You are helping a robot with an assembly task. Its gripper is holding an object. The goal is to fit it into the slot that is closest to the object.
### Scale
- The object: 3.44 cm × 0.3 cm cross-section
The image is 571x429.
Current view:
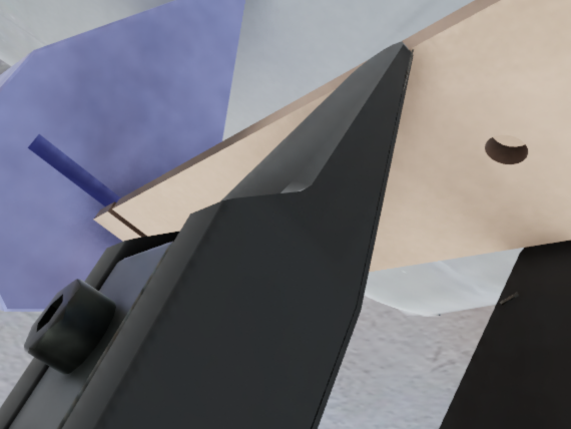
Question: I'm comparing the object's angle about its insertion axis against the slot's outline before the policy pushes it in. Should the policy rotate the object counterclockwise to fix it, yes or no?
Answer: Yes.
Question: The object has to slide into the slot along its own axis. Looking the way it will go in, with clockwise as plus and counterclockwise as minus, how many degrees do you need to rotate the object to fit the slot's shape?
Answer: -3°
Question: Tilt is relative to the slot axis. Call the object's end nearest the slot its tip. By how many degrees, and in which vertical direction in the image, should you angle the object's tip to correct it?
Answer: 9° up
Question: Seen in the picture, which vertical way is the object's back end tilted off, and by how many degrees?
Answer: Up, 9°
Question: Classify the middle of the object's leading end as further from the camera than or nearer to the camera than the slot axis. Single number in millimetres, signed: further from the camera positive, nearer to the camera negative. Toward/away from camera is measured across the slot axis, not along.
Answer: 11.8
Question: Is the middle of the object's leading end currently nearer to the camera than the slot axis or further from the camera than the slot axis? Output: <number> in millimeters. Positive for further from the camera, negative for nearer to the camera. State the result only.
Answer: 11.8
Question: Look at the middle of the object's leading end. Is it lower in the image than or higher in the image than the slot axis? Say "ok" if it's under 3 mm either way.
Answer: Lower
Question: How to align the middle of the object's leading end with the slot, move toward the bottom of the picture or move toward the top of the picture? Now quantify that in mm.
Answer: 17.5 mm up
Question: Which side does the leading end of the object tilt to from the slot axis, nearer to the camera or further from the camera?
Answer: Further
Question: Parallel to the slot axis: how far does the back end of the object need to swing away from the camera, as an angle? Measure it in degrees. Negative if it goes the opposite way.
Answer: 3
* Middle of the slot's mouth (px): (94, 188)
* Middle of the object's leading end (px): (152, 256)
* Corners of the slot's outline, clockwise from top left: (39, 133), (153, 223), (144, 236), (27, 147)
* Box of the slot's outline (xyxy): [27, 133, 153, 236]
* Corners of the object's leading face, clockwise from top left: (100, 209), (206, 289), (200, 298), (93, 219)
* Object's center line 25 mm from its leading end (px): (200, 240)
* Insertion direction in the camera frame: [-0.66, 0.03, 0.75]
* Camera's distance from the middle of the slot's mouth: 15.1 cm
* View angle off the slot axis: 23 deg
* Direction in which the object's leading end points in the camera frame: [-0.61, 0.19, 0.77]
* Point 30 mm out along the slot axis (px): (152, 179)
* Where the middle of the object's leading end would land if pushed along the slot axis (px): (141, 255)
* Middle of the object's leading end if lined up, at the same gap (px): (104, 186)
